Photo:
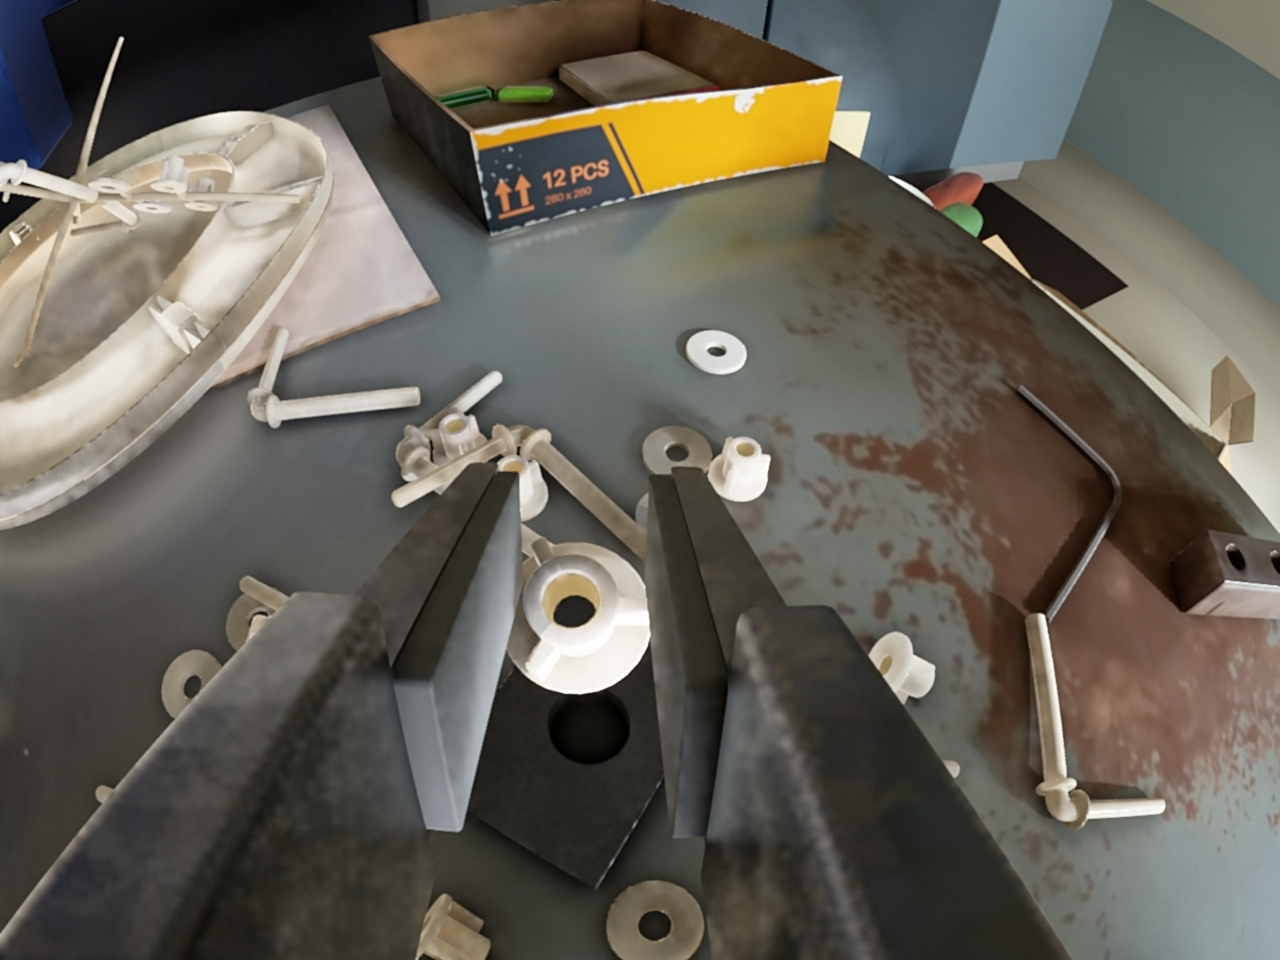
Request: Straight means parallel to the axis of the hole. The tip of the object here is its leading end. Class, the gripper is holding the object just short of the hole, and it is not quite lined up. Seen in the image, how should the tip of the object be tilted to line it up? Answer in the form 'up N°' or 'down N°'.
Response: down 16.7°

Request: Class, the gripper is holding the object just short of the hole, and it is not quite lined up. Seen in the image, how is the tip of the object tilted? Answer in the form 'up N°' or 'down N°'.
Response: up 16.7°

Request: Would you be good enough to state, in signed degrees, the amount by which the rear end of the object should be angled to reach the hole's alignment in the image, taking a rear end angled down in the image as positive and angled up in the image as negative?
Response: -16.7°

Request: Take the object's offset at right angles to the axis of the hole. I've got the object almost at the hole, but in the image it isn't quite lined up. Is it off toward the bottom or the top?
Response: bottom

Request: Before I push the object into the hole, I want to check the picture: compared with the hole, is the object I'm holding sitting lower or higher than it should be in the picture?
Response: lower
